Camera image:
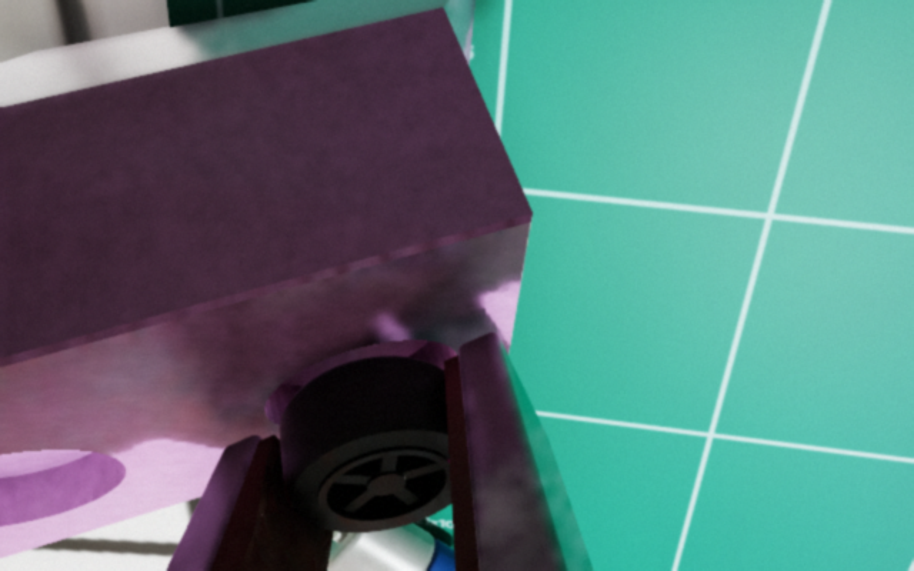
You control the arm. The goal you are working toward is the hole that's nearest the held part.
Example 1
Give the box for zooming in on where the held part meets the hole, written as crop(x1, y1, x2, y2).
crop(240, 191, 620, 571)
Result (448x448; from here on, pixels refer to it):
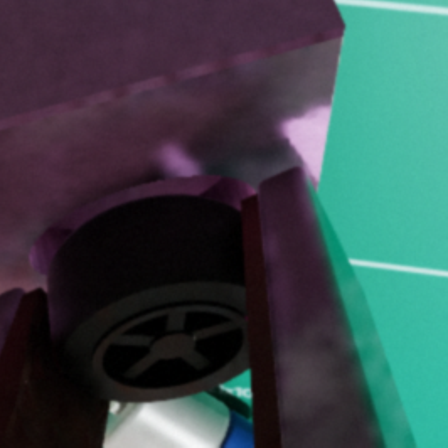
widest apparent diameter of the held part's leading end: 220 px
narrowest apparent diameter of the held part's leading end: 126 px
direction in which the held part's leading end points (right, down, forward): [-0.23, -0.70, 0.67]
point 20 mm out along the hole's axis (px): (195, 404)

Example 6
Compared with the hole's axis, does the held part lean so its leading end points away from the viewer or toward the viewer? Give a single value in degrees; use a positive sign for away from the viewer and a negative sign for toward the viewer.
16

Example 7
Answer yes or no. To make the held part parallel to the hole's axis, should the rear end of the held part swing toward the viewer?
no
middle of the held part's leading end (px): (156, 260)
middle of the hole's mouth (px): (146, 231)

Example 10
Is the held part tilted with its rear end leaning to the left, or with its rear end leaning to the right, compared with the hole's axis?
left

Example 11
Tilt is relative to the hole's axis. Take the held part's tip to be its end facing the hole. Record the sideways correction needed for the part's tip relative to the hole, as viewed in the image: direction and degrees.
Left, 4°
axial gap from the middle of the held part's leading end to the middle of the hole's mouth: 0.37 cm
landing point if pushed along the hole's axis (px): (148, 230)
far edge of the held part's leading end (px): (170, 316)
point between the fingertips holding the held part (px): (173, 300)
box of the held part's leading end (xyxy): [46, 189, 262, 321]
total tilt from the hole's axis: 16°
